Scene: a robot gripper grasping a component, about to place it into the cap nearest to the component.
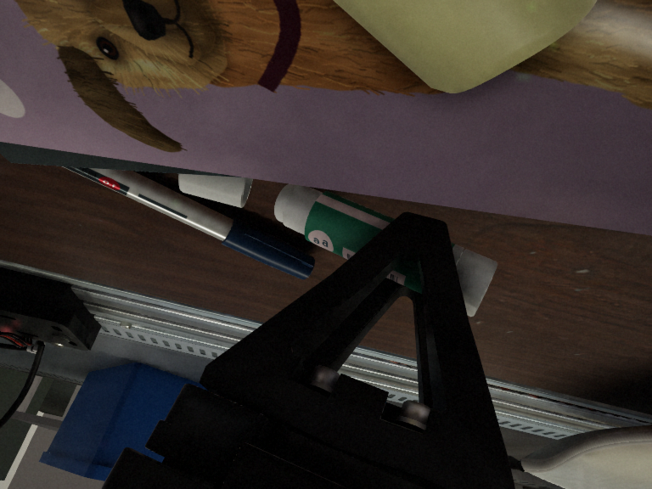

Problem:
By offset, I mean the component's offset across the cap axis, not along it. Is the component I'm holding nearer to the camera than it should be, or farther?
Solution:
It's farther than it should be.
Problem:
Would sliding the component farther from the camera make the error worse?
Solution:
Yes
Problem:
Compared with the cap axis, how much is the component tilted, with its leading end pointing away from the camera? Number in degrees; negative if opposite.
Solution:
23.5
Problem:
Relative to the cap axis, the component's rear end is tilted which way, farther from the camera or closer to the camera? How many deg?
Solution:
Closer, 23.5°
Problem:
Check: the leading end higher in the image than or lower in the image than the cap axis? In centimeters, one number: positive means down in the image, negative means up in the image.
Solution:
0.38
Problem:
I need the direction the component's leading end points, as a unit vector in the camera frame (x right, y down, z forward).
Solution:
[-0.86, -0.40, 0.31]
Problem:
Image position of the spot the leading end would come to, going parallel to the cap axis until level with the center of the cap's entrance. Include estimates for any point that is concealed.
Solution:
(249, 191)
